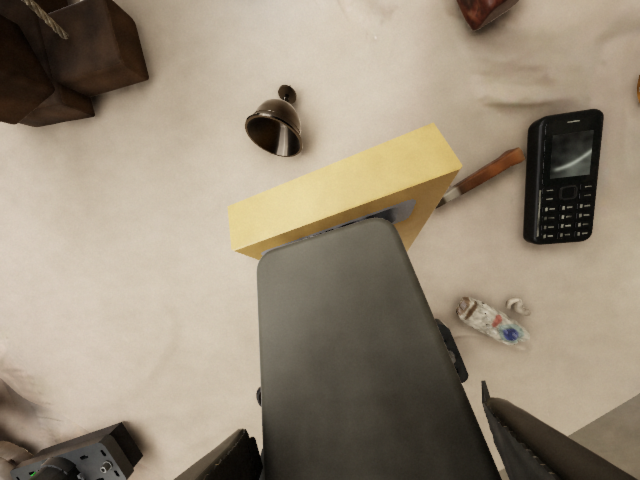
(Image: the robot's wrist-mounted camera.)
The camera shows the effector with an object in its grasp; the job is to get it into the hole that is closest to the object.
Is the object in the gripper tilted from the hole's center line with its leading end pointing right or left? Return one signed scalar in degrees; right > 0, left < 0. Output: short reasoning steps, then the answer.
Leading end at [321, 238]
50 mm back along its center line: [354, 393]
If it were straight, that would be at [362, 386]
The difference has a component of 9.1 px left
At about 3.39 px/mm, that's 9.1 / 3.39 = 2.7 mm
Its tail end leans asin(2.7 / 50) = 3° that way, so its leading end points right
Answer: 3
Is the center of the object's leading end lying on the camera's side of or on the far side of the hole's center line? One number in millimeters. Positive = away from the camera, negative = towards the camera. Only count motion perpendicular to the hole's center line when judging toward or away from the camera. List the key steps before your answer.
Leading end at [321, 238], hole at [336, 235]
Gap along the axis ≈ 6.2 mm
Pushed straight in, it lands at [317, 225]
Its miss has a component of 15.0 px towards the camera
Scale that way ≈ 0.87 px/mm
Offset = 15.0 / 0.87 = 17.2 mm
Answer: -17.2
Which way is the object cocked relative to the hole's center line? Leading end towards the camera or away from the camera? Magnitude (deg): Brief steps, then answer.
If it were straight, the object would be seen about 69° from end-on
It's seen about 64° from end-on
Its tail end leans 69 - 64 = 5° towards the camera, so its leading end points away from the camera
Answer: away, 5 deg
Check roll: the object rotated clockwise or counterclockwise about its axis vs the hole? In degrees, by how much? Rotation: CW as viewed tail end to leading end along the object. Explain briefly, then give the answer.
Across its leading end, its midline runs from [268, 255] to [380, 220]
Matched to the hole, that would run from [268, 254] to [380, 220]
So it's rolled about 1° counterclockwise
Answer: counterclockwise, 1 deg
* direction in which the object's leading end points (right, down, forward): [-0.18, -0.88, 0.44]
